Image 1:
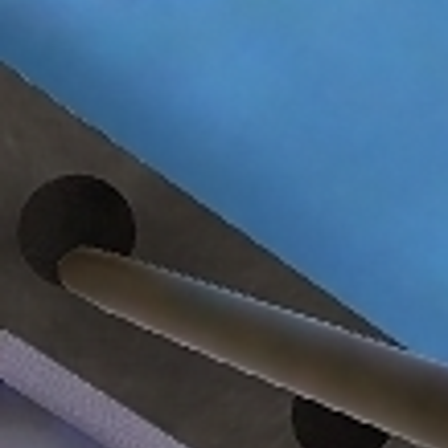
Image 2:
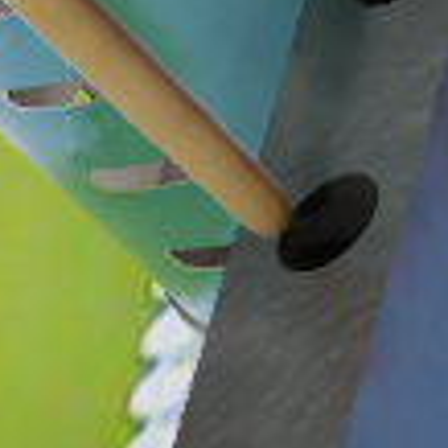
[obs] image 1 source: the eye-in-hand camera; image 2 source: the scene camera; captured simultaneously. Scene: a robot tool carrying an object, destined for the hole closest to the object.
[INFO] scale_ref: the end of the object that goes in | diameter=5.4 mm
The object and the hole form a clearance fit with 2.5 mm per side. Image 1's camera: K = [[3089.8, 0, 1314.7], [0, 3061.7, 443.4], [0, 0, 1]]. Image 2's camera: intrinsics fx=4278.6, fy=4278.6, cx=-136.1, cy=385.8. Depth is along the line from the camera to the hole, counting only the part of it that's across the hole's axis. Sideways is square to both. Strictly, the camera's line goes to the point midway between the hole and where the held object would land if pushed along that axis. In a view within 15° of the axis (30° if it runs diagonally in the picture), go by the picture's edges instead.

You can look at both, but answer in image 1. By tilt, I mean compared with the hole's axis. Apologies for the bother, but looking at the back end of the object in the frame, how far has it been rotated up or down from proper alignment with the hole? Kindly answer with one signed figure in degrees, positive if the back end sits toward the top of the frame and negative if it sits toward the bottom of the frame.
-2.0°
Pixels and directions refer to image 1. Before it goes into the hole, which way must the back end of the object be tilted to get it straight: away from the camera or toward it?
The back end must be tilted 2.4° away from the camera.
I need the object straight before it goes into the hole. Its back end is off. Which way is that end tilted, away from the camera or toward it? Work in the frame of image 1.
Toward the camera.
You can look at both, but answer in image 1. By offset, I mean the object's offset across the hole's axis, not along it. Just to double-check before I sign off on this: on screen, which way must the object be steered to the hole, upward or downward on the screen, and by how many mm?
Upward, 3.2 mm
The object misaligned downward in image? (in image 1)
Yes
